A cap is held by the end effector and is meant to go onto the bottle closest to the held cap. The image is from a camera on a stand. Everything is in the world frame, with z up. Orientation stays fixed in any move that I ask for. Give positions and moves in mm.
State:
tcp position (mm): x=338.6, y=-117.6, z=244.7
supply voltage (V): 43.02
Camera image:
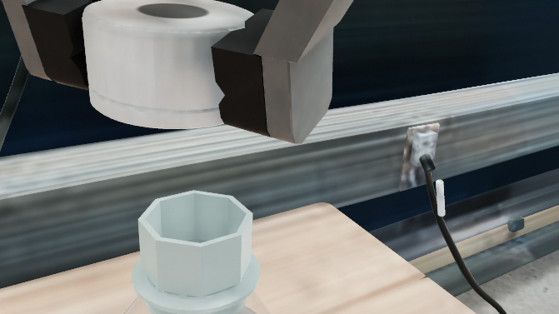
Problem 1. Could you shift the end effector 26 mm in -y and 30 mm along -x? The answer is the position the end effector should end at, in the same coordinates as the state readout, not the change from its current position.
x=308.6, y=-143.6, z=244.7
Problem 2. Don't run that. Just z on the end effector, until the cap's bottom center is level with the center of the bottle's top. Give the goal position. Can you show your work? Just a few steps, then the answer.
Now at x=338.6, y=-117.6, z=244.7
Move by x=0.0, y=0.0, z=-31.9
x: 338.6 + 0.0 = 338.6
y: -117.6 + 0.0 = -117.6
z: 244.7 - 31.9 = 212.8
Answer: x=338.6, y=-117.6, z=212.8
